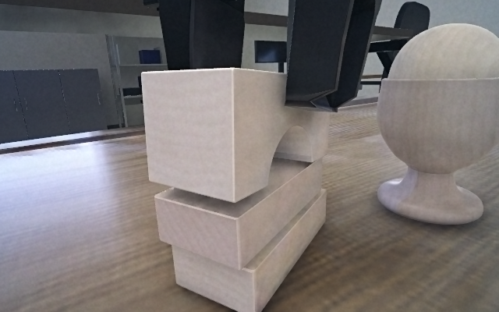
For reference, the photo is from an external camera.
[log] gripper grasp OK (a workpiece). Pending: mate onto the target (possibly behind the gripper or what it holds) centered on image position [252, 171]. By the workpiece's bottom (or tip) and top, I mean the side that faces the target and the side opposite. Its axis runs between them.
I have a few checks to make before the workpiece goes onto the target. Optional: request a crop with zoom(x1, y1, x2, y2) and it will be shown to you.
zoom(100, 0, 380, 280)
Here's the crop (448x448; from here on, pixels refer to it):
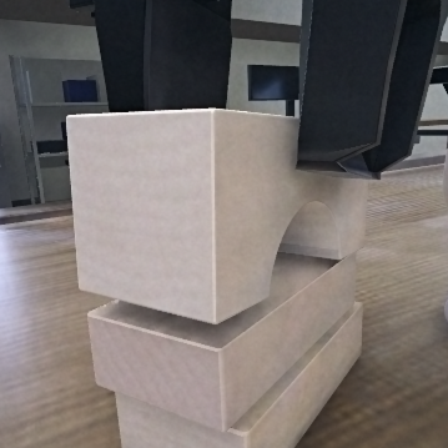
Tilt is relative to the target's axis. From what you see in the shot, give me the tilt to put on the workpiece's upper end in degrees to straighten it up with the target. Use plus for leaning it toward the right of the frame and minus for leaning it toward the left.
-2°
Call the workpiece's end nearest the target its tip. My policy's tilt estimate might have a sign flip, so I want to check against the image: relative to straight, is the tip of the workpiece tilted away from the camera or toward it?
The tip is tilted toward the camera.
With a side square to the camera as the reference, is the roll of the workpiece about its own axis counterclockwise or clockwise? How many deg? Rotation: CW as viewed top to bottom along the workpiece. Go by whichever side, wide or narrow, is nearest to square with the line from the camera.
32° clockwise
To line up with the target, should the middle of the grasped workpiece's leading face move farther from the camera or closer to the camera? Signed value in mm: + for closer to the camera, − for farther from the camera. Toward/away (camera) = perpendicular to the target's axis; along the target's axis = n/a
-2
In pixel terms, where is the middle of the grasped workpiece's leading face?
(246, 265)
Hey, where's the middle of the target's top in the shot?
(243, 275)
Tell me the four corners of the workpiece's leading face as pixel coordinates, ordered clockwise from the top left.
(77, 291), (261, 235), (364, 248), (216, 326)
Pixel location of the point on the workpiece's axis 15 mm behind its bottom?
(246, 193)
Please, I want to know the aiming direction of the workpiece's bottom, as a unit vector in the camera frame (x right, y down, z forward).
[0.00, 0.98, 0.22]
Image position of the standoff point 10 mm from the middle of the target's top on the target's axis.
(242, 229)
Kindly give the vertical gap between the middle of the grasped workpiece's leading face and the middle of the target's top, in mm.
2
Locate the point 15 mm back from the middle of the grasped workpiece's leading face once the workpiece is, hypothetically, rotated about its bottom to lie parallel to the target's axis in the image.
(244, 193)
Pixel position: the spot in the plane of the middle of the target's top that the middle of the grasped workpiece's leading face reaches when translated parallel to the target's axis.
(246, 277)
